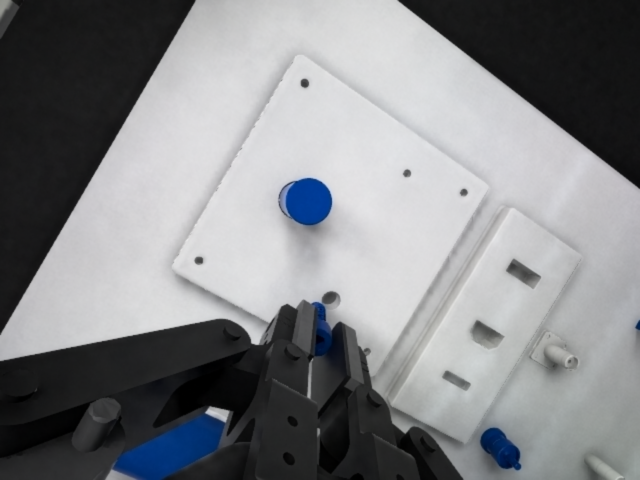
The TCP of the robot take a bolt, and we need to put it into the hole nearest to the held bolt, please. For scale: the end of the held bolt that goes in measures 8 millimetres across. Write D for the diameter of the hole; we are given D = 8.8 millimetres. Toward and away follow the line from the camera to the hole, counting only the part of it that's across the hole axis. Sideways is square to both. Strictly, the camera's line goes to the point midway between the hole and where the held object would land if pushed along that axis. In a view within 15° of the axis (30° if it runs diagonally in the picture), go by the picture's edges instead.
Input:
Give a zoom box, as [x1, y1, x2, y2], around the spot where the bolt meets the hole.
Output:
[280, 260, 380, 360]
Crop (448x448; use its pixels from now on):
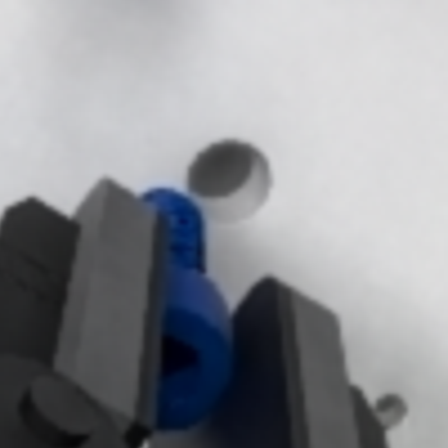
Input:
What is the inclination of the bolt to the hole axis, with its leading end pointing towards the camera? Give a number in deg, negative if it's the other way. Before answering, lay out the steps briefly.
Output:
Leading end at [164, 223]
20 mm back along its center line: [162, 322]
If it were straight, that would be at [195, 289]
The difference has a component of 14.0 px away from the camera
At about 10.42 px/mm, that's 14.0 / 10.42 = 1.3 mm
Its back end leans asin(1.3 / 20) = 4° that way, so its leading end points towards the camera
Answer: +4
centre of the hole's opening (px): [229, 183]
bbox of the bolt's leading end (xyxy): [125, 187, 203, 258]
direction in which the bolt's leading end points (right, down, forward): [0.00, -0.27, 0.96]
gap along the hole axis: 3.5 mm
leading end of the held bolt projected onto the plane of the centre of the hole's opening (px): [159, 213]
